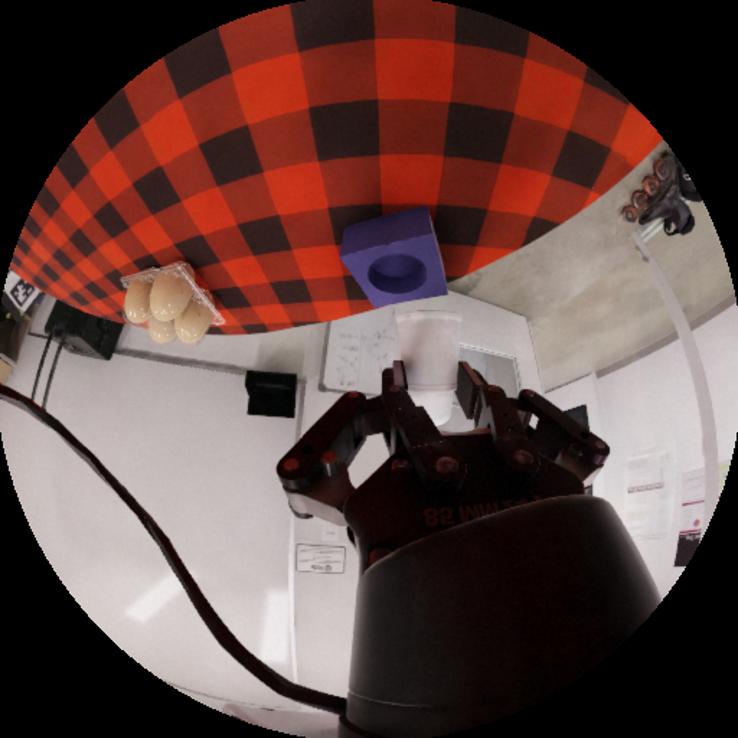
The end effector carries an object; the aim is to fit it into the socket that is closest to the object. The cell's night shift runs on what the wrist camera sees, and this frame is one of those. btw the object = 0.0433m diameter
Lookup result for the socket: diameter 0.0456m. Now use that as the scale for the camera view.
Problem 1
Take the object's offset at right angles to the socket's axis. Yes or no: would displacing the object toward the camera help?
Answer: No
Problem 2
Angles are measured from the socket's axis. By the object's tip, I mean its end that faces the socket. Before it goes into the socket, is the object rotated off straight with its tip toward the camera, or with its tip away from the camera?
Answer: It's rotated with its tip toward the camera.
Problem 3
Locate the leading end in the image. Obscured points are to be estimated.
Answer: [428, 315]
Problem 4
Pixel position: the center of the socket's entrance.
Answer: [397, 275]
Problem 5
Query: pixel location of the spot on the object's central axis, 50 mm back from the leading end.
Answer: [429, 391]
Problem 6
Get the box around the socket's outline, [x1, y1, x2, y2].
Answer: [367, 254, 427, 293]
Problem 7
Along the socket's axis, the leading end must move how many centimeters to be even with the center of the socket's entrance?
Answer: 4.1 cm
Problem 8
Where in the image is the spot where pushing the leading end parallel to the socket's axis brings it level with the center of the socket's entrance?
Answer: [424, 270]
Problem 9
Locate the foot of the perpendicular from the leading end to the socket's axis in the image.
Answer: [398, 319]
